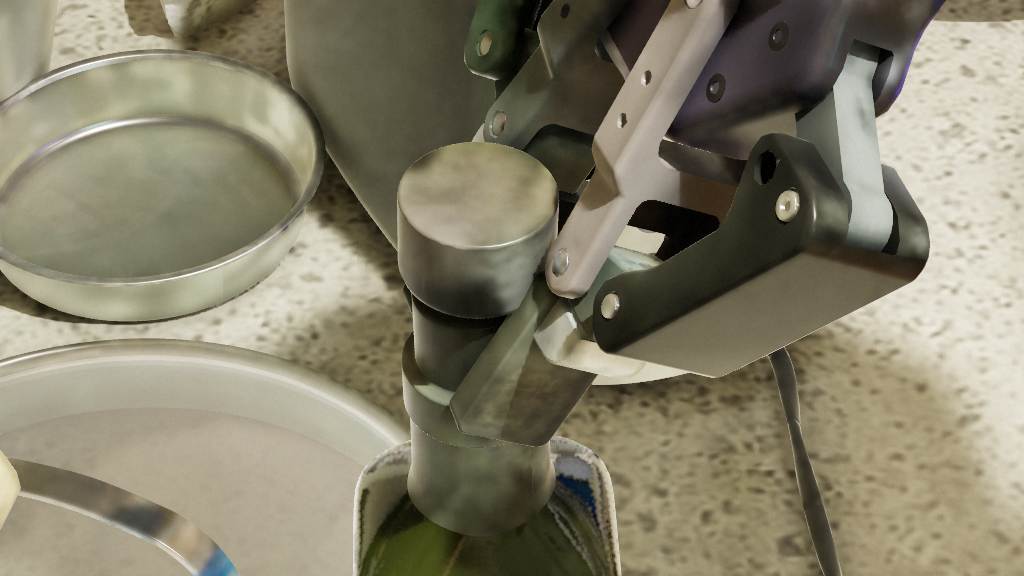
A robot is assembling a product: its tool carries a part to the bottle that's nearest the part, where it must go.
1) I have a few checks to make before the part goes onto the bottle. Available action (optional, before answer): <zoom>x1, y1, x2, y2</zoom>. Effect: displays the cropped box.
<zoom>380, 150, 610, 380</zoom>
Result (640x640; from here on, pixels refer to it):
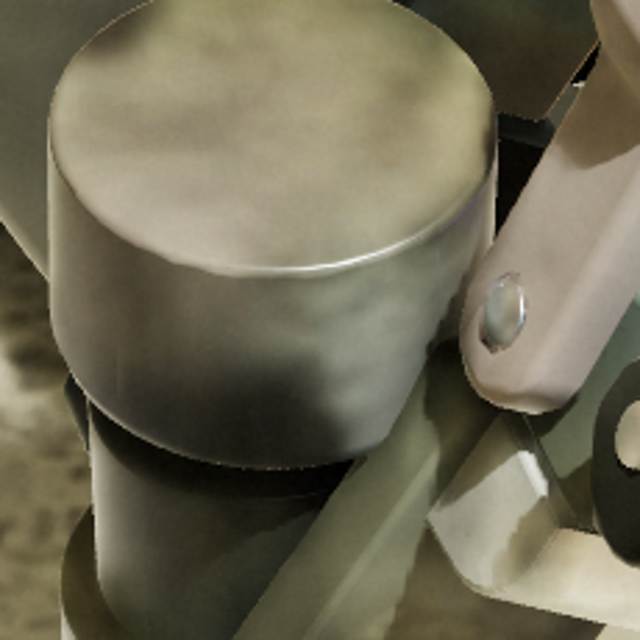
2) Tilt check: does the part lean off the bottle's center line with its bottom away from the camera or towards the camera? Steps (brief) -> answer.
Bottom at [269, 325]
10 mm back along its center line: [271, 218]
If it were straight, that would be at [265, 215]
The difference has a component of 3.0 px towards the camera
At about 9.59 px/mm, that's 3.0 / 9.59 = 0.3 mm
Its upper end leans asin(0.3 / 10) = 2° that way, so its bottom points away from the camera
So: away
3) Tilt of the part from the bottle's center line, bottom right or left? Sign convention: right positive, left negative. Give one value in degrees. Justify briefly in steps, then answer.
Bottom at [269, 325]
10 mm back along its center line: [271, 218]
If it were straight, that would be at [265, 215]
The difference has a component of 6.1 px right
At about 14.72 px/mm, that's 6.1 / 14.72 = 0.4 mm
Its upper end leans asin(0.4 / 10) = 2° that way, so its bottom points left
So: -2
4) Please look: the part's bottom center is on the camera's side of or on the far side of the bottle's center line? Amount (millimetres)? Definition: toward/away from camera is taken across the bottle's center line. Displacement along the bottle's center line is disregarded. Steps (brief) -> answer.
Bottom at [269, 325], bottle at [264, 381]
Gap along the axis ≈ 5.7 mm
Pushed straight on, it lands at [271, 386]
Its miss has a component of 5.5 px towards the camera
Scale that way ≈ 9.63 px/mm
Offset = 5.5 / 9.63 = 0.6 mm
So: 0.6 mm to the camera's side
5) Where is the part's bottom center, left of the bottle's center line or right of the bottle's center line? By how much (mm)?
0.5 mm right
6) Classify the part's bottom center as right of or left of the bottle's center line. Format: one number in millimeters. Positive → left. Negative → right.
-0.5
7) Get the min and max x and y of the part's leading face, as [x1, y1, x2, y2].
[52, 180, 485, 477]
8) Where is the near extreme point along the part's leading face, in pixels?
[274, 477]
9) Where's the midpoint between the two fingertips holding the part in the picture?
[257, 613]
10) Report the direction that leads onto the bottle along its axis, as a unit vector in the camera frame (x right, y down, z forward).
[0.02, 0.74, 0.67]
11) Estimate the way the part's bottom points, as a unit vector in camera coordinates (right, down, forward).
[-0.02, 0.72, 0.69]
